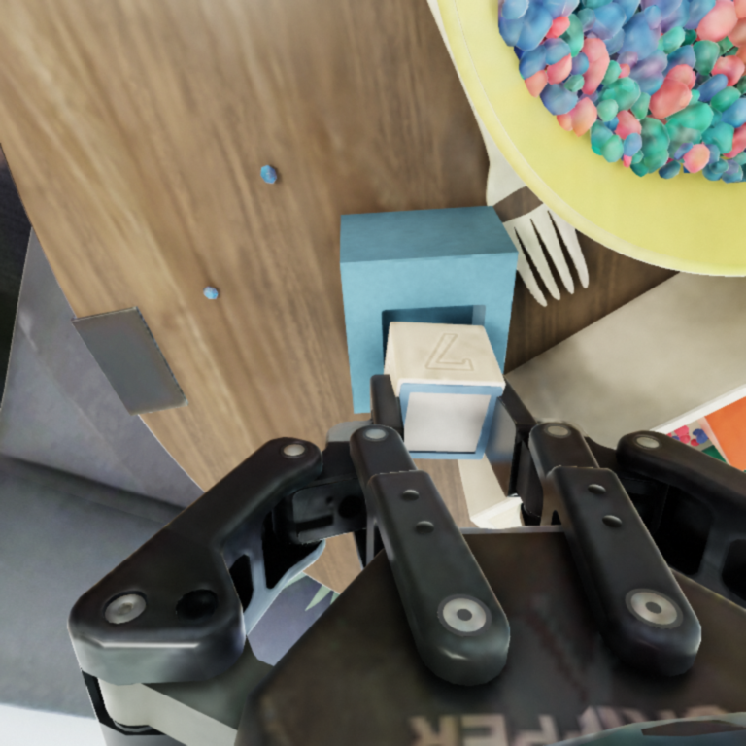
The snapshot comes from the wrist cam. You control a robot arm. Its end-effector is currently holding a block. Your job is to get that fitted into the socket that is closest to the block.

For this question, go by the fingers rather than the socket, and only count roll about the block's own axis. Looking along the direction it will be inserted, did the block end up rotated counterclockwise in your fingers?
No
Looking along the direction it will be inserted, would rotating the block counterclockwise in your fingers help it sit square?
Yes
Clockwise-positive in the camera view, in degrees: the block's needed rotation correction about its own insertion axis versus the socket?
-8°
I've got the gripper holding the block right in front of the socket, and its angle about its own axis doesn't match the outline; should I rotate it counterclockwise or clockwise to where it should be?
Rotate it 8° counterclockwise.
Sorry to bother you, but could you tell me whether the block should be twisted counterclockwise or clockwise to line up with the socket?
Counterclockwise
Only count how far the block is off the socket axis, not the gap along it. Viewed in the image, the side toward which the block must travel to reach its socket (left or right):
Right
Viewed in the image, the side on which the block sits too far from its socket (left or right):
Left
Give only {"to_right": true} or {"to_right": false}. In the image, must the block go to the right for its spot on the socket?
{"to_right": true}
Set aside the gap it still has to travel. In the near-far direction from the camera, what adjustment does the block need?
Move it farther from the camera.
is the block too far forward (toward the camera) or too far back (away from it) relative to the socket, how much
too far forward, 0.7 mm
